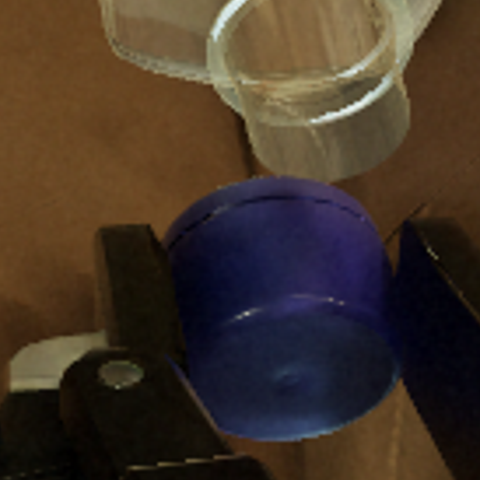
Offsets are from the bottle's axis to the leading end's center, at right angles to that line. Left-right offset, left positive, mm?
12.4 mm

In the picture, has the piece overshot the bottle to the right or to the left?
It has overshot to the left.
